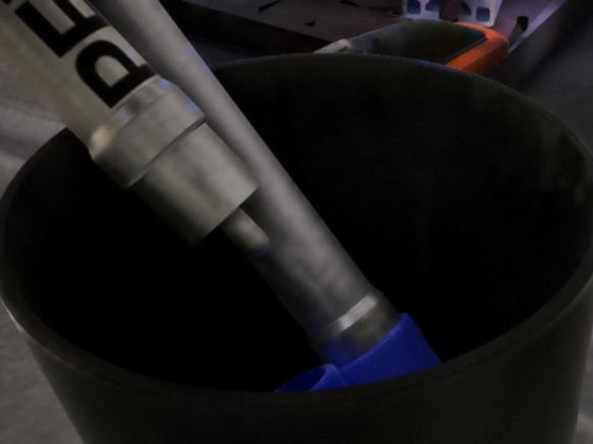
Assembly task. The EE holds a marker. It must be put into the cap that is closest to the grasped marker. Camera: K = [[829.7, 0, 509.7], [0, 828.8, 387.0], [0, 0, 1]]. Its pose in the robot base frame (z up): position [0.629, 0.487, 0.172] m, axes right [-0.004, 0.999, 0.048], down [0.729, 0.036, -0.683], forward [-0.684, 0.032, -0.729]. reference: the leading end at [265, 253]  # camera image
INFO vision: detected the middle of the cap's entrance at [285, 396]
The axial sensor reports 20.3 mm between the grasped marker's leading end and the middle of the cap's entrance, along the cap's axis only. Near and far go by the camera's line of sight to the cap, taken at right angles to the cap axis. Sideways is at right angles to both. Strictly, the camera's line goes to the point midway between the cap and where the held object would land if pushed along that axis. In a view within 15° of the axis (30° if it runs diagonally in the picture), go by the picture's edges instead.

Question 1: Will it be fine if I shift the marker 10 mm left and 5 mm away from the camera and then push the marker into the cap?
No. Tilt the marker's back end 10 degrees right, pivoting on its leading end. Then make that move, and guide it straight in.
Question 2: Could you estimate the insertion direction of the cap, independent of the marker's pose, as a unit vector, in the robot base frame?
[0.35, 0.54, -0.77]
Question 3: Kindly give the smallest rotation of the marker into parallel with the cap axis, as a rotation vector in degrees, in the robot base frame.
[-7, -4, -6]
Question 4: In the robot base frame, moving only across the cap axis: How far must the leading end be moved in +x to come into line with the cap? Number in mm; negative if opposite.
2
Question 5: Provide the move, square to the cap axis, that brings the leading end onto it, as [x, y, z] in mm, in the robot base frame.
[1.6, -9.6, -6.0]
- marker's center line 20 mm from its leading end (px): [158, 146]
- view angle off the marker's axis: 85 degrees
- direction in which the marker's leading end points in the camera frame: [0.62, 0.68, 0.38]
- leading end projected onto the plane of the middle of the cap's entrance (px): [343, 364]
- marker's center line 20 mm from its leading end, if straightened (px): [179, 131]
